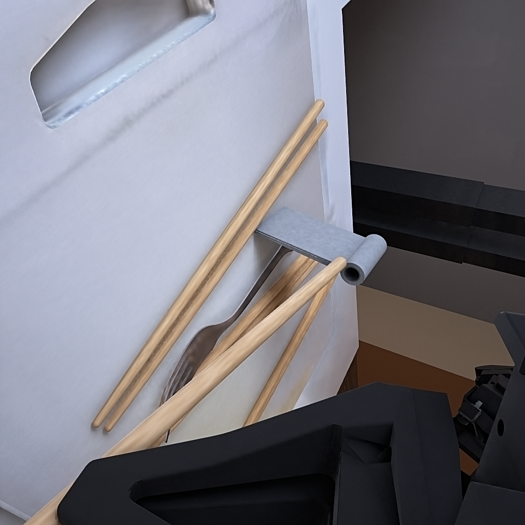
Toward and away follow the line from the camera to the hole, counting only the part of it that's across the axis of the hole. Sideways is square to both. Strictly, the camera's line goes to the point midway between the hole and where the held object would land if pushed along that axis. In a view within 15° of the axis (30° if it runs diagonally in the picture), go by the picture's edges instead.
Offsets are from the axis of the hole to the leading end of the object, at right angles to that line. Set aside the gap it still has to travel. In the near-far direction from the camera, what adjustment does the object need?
Move it farther from the camera.
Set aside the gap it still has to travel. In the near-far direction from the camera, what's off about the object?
It's too near the camera.
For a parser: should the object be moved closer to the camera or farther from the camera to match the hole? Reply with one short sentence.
It should be moved farther from the camera.
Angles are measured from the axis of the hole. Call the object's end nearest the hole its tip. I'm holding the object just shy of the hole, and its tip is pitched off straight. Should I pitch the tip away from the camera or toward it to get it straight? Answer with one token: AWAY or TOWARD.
TOWARD
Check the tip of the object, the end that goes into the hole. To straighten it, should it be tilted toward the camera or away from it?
Toward the camera
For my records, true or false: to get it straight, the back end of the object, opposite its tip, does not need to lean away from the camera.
False
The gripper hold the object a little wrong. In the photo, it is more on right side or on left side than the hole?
Left side
